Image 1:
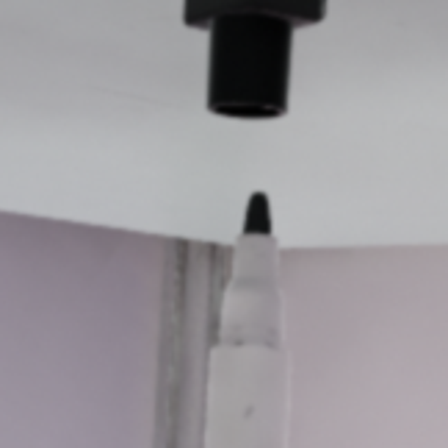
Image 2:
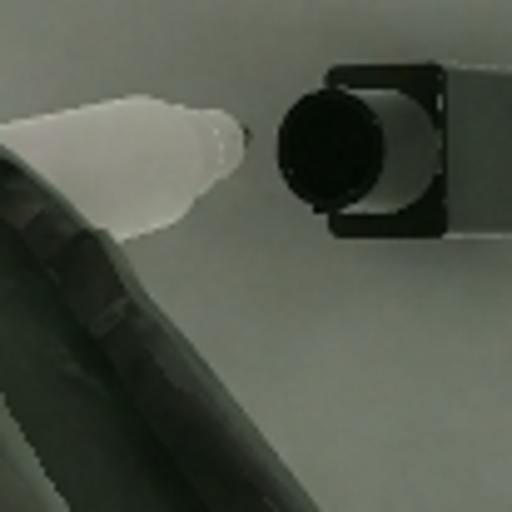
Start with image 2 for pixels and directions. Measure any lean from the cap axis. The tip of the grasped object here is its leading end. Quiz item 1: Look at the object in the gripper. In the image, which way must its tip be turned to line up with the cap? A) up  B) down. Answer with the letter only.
B
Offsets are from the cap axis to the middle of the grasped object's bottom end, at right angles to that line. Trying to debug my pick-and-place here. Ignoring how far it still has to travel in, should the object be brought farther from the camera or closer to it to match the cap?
Closer
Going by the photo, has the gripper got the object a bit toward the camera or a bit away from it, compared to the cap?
A bit away from the camera, 3.0 mm.
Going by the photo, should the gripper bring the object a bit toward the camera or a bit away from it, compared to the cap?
A bit toward the camera, 3.0 mm.
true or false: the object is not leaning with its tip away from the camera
false
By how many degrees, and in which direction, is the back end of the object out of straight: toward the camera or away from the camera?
5°, toward the camera
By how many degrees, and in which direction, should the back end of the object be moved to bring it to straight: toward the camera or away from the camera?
5°, away from the camera
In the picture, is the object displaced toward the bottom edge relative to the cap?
No
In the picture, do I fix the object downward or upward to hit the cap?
Fix it downward in the picture.
